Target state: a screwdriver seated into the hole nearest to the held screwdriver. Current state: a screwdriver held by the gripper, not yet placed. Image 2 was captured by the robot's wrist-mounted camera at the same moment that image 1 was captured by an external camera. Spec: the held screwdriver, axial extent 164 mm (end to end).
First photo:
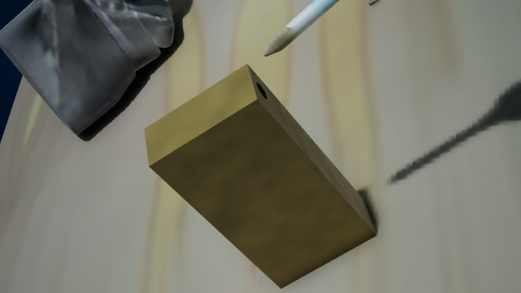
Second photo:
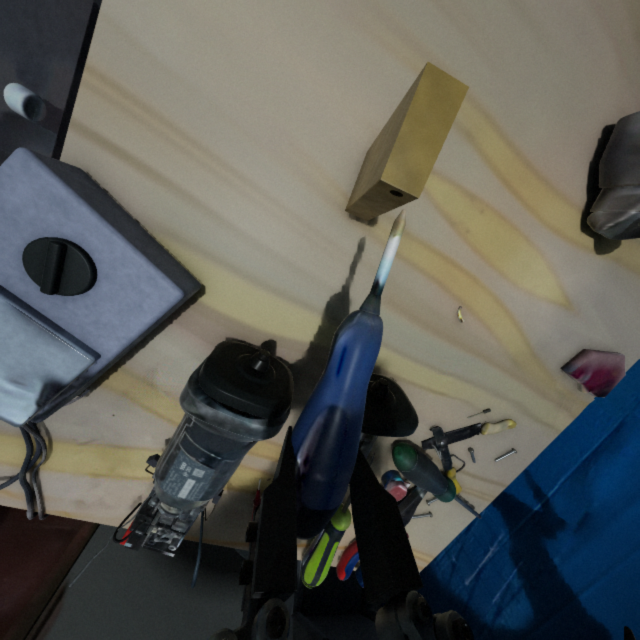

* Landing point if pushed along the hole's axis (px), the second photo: (412, 192)
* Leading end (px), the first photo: (264, 55)
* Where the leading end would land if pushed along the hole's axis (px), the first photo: (245, 67)
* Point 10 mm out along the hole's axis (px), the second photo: (387, 214)
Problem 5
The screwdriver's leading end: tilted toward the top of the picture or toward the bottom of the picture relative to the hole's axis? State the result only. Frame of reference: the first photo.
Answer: Down
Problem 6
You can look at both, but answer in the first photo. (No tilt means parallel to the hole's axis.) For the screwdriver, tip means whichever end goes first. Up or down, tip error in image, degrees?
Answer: Down 10°
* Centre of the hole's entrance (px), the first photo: (261, 90)
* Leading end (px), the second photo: (404, 209)
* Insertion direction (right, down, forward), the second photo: [0.36, -0.90, -0.25]
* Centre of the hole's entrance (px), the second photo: (396, 193)
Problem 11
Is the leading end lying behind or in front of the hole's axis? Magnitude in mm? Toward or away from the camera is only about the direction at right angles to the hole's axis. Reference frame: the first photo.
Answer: In front, 2.4 mm
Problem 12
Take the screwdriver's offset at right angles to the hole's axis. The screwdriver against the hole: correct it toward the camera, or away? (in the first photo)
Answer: away
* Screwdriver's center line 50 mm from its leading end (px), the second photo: (371, 313)
